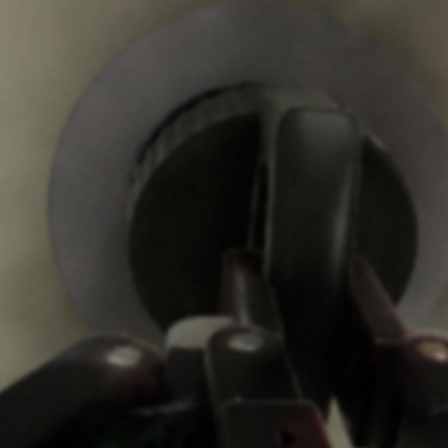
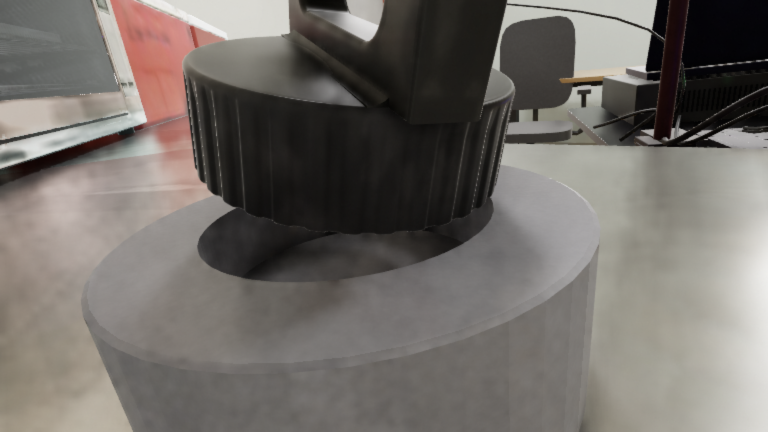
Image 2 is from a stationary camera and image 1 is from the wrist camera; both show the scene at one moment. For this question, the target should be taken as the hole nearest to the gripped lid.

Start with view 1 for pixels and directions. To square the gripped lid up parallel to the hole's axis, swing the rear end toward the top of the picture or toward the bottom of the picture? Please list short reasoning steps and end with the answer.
Leading end at [262, 218]
50 mm back along its center line: [290, 311]
If it were straight, that would be at [270, 248]
The difference has a component of 64.0 px toward the bottom of the picture
At about 4.94 px/mm, that's 64.0 / 4.94 = 13.0 mm
Its rear end leans asin(13.0 / 50) = 15° that way, so its leading end points toward the top of the picture
So: Up
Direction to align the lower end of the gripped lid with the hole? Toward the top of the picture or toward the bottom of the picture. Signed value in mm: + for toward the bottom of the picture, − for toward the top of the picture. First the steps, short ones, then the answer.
Leading end at [262, 218], hole at [249, 214]
Gap along the axis ≈ 13.0 mm
Pushed straight in, it lands at [261, 212]
Its miss has a component of 1.7 px toward the top of the picture
Scale that way ≈ 3.67 px/mm
Offset = 1.7 / 3.67 = 0.5 mm
So: 0.5
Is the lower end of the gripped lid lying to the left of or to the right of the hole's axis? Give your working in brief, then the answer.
Leading end at [262, 218], hole at [249, 214]
Gap along the axis ≈ 13.0 mm
Pushed straight in, it lands at [261, 212]
Its miss has a component of 11.5 px to the right
Scale that way ≈ 3.71 px/mm
Offset = 11.5 / 3.71 = 3.1 mm
So: Right
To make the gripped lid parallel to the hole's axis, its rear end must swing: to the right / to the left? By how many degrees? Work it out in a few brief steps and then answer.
Leading end at [262, 218]
50 mm back along its center line: [290, 311]
If it were straight, that would be at [270, 248]
The difference has a component of 22.4 px to the right
At about 5.06 px/mm, that's 22.4 / 5.06 = 4.4 mm
Its rear end leans asin(4.4 / 50) = 5° that way, so its leading end points to the left
So: 5° left
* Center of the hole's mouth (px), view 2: [347, 211]
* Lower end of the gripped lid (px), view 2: [351, 157]
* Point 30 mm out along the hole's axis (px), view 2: [328, 85]
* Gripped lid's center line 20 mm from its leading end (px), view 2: [355, 71]
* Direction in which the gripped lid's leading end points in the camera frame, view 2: [-0.09, 0.85, 0.52]
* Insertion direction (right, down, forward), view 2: [0.11, 0.93, 0.34]
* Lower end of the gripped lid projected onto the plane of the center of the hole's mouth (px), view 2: [358, 207]
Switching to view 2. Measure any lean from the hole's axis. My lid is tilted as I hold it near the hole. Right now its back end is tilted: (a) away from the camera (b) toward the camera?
b
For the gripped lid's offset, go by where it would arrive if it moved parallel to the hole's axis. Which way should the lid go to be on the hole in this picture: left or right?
left
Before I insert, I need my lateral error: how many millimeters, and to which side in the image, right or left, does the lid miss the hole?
2.8 mm, right
